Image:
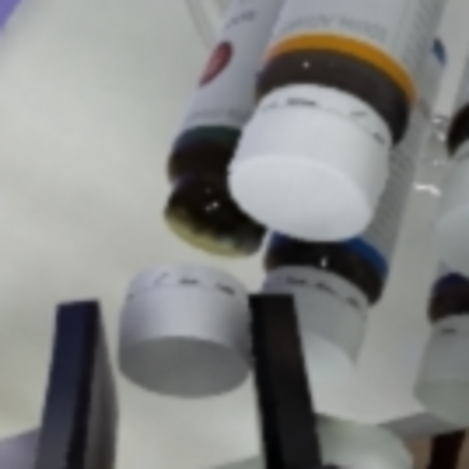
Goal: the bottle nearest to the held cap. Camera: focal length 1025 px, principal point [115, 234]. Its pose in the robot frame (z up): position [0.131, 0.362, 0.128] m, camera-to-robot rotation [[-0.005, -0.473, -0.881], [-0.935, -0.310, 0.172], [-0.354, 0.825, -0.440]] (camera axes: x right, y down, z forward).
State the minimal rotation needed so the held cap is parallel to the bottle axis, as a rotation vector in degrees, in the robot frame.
[-15, -7, 0]

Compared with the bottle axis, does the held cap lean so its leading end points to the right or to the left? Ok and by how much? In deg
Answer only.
14.4 degrees left

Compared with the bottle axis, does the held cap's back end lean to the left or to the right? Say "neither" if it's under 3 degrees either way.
right

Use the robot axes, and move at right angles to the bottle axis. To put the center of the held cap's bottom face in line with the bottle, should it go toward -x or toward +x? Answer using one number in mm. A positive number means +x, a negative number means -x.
-3.3

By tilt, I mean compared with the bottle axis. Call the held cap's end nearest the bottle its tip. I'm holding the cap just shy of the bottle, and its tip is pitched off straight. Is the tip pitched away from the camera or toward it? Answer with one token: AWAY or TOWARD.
AWAY

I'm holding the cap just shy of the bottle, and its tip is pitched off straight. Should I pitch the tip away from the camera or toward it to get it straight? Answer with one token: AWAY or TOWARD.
TOWARD

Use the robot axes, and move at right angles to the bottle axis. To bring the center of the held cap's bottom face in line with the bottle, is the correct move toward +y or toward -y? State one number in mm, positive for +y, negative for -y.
0.5

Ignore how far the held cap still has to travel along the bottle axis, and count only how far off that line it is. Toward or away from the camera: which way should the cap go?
Away from the camera

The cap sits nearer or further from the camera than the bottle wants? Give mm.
Nearer, 3.3 mm.
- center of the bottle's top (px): [212, 229]
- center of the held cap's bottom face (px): [188, 297]
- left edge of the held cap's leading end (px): [126, 287]
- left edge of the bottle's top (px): [163, 210]
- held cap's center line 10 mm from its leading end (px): [184, 350]
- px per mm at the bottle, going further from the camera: 2.7
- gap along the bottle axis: 15.4 mm
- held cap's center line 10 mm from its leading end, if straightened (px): [168, 349]
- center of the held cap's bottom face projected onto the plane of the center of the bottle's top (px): [216, 221]
